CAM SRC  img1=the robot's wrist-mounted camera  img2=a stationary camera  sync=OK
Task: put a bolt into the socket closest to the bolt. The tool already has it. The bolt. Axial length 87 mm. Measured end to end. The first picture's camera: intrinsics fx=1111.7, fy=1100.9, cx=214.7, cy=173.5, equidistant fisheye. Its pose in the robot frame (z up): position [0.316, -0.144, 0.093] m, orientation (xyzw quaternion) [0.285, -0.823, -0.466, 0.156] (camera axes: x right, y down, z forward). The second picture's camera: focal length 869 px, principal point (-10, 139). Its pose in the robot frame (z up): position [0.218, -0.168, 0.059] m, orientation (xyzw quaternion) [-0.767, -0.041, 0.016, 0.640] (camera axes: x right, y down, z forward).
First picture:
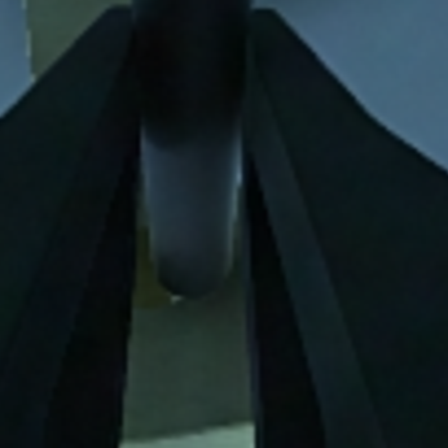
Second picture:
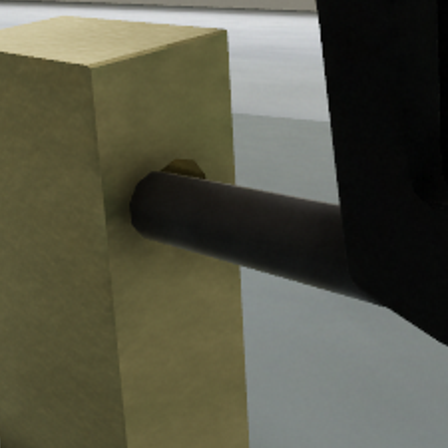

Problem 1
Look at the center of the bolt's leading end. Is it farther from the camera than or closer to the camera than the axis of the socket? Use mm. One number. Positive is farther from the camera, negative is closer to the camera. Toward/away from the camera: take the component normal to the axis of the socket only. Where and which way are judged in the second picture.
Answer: -6
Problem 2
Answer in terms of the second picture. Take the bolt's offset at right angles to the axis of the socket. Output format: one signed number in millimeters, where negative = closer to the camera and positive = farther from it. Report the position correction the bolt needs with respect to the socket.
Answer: 6
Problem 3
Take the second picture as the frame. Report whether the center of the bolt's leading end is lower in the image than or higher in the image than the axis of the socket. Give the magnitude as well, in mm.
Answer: 2 mm lower
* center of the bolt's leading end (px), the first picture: (191, 262)
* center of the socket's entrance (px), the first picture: (147, 268)
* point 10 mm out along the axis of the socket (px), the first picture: (145, 235)
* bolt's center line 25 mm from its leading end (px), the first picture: (190, 183)
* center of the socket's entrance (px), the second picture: (178, 196)
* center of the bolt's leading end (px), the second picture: (155, 205)
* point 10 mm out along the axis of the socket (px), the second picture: (223, 211)
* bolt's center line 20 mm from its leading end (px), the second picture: (254, 228)
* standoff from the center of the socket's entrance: 1 mm
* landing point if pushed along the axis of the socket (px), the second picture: (149, 203)
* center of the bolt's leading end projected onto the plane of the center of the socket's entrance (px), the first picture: (190, 267)
